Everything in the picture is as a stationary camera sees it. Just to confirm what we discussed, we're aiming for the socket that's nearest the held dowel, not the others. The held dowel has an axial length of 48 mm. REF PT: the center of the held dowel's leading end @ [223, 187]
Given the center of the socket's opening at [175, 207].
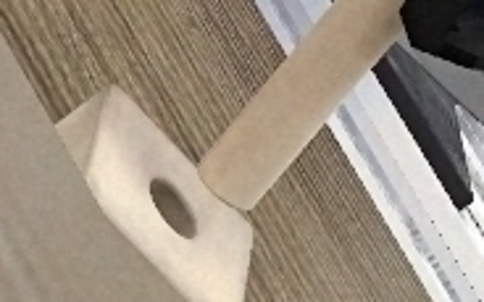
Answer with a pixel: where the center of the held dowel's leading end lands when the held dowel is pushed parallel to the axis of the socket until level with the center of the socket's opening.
[178, 220]

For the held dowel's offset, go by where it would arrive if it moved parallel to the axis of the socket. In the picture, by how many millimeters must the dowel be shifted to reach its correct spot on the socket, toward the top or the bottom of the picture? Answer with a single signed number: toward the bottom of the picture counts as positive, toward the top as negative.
-1.7 mm

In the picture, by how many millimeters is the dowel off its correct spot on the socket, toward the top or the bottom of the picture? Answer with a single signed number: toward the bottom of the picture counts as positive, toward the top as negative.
+1.7 mm

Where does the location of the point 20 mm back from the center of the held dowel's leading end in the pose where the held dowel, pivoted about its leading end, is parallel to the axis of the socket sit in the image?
[338, 105]

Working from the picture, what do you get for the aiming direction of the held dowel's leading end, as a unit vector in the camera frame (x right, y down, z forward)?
[-0.61, 0.73, 0.32]

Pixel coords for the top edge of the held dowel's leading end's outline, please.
[197, 164]

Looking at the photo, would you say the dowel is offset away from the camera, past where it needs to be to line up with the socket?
No

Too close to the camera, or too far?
Too close.

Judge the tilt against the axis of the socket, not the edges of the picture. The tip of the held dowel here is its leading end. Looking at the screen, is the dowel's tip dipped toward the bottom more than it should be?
Yes

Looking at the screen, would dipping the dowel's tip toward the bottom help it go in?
No
